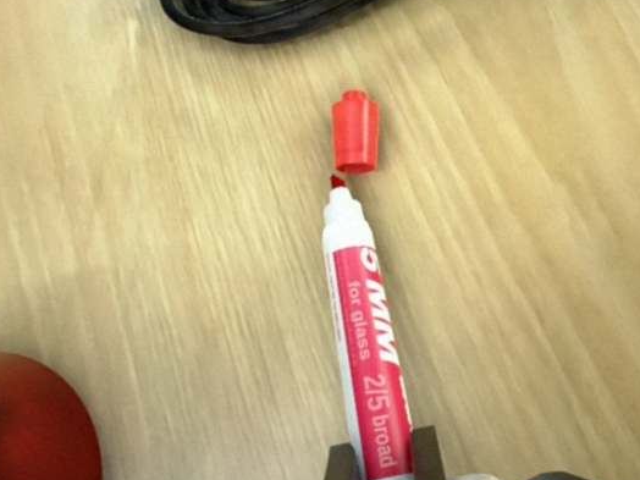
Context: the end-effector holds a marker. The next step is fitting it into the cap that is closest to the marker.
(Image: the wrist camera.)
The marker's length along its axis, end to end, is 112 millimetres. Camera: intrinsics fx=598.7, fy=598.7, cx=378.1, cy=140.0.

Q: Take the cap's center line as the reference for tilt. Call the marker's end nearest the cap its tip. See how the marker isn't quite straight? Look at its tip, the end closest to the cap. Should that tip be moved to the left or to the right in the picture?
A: Right
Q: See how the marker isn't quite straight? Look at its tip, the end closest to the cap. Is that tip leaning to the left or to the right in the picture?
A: Left
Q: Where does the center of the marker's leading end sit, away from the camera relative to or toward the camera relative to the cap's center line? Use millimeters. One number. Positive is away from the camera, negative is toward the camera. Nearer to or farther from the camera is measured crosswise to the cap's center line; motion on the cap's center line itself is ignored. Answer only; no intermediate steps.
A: -3.1
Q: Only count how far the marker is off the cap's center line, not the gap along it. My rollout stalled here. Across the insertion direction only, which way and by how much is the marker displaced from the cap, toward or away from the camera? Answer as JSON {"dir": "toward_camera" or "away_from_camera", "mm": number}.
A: {"dir": "toward_camera", "mm": 3.1}
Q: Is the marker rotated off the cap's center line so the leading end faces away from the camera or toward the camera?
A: away
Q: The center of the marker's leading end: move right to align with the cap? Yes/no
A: yes
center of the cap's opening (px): (355, 168)
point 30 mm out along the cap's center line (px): (355, 252)
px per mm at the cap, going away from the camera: 0.8
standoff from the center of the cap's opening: 3.7 mm
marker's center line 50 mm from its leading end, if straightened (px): (333, 325)
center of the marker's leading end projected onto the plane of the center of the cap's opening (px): (334, 166)
